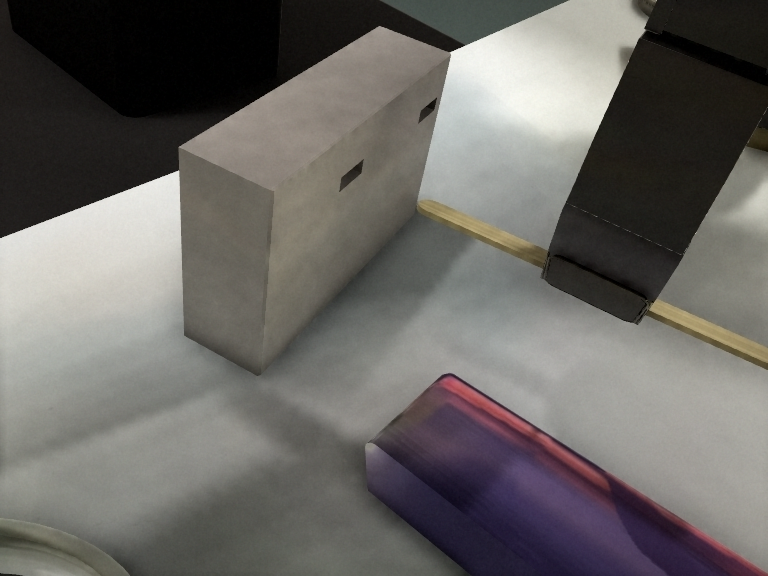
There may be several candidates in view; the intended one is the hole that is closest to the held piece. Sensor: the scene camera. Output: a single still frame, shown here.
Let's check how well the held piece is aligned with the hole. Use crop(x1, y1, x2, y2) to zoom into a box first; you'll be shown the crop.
crop(280, 60, 550, 330)
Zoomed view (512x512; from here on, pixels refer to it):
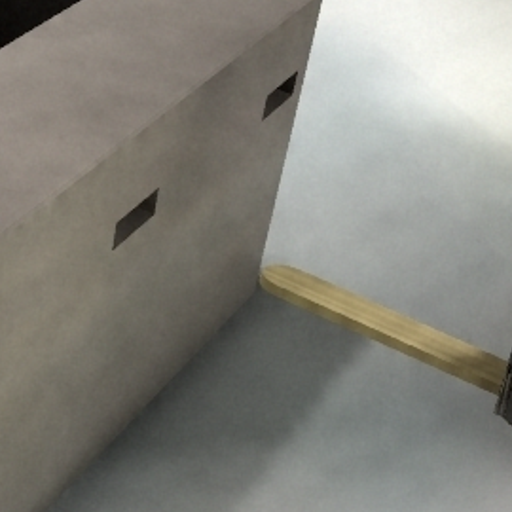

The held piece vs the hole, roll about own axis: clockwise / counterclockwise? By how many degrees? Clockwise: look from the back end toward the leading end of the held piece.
clockwise, 14.1 degrees

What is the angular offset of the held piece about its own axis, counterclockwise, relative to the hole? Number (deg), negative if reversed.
-14.1

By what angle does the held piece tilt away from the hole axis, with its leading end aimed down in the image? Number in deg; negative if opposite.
0.1

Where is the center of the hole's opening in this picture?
[135, 218]

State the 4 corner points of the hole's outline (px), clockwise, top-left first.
[116, 223], [158, 187], [154, 214], [112, 251]

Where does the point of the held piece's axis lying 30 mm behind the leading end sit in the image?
[446, 352]

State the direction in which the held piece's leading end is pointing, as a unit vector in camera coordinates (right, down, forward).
[-0.86, -0.42, 0.28]

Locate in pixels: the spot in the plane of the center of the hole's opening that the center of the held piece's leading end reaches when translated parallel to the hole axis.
[140, 216]
